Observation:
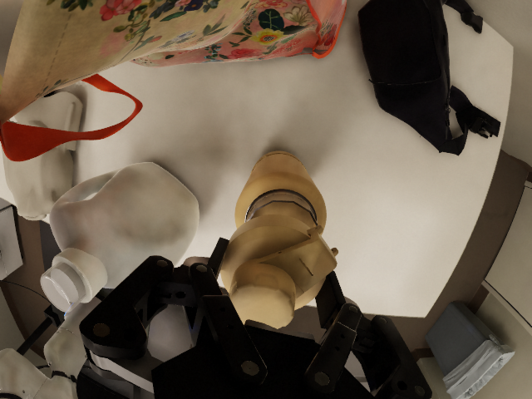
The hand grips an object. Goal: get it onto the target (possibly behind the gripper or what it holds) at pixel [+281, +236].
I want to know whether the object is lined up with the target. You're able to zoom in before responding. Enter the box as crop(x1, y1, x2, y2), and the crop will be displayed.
crop(200, 190, 360, 350)
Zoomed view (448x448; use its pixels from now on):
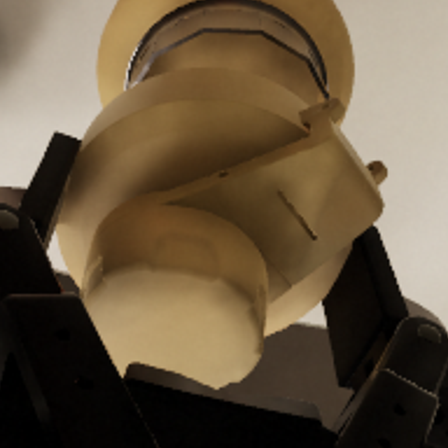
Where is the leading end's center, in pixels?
[207, 193]
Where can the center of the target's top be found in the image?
[228, 128]
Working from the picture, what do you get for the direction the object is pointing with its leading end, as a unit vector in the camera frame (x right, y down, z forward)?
[0.06, -0.28, 0.96]
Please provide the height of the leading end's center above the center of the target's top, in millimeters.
32
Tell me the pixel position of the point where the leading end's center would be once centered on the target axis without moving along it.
[230, 183]
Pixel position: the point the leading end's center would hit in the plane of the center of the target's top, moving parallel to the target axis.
[208, 137]
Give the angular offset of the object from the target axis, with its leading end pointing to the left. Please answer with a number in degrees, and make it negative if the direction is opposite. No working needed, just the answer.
-1.4
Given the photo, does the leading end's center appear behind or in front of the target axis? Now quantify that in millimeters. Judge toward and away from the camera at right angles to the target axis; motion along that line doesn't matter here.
3 mm behind
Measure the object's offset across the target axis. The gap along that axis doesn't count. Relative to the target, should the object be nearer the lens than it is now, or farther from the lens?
Nearer
